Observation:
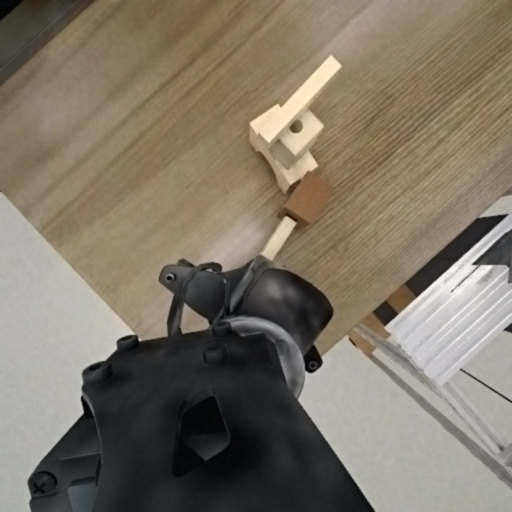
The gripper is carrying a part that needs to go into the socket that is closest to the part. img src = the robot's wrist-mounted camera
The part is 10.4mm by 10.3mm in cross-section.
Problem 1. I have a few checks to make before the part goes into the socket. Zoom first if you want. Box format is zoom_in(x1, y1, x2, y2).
zoom_in(230, 170, 330, 270)
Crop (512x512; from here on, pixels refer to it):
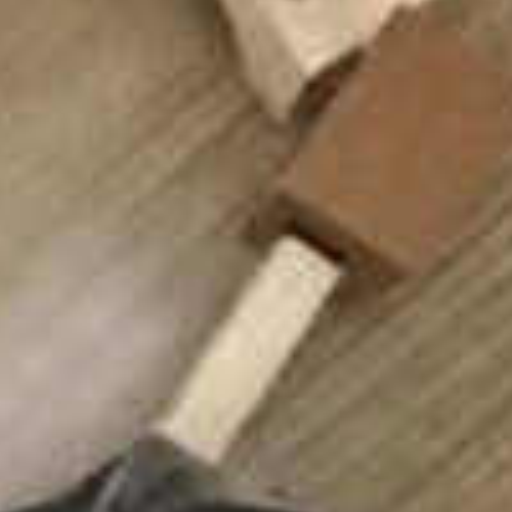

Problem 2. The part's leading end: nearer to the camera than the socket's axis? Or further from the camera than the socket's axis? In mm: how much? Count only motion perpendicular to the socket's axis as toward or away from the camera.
Hard to tell from this view: somewhere between 9.0 mm nearer and 7.0 mm further. I'd look again from closer, or from another side.

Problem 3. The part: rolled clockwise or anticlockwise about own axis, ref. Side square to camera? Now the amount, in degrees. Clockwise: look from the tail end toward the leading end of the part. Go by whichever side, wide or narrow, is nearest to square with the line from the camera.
Can't tell exactly from this view: probably between 23.0 degrees clockwise and 15.0 degrees anticlockwise. A closer look or another angle would help.

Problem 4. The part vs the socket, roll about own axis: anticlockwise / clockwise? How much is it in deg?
Unclear from this view: probably between 37.0 degrees clockwise and 1.0 degrees anticlockwise. A closer look or another angle would help.

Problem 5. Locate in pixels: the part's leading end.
[308, 256]

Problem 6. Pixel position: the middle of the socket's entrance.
[313, 244]

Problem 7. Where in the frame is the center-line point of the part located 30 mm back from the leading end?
[207, 411]

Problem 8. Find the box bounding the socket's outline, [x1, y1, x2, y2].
[279, 219, 349, 267]

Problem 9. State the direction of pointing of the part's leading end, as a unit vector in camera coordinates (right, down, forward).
[0.55, -0.84, 0.01]

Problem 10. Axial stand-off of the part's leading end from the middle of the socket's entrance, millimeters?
3.1 mm

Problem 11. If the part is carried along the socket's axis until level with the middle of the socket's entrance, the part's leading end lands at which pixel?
[318, 241]

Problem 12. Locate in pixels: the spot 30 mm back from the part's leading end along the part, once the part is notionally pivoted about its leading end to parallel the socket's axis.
[207, 411]
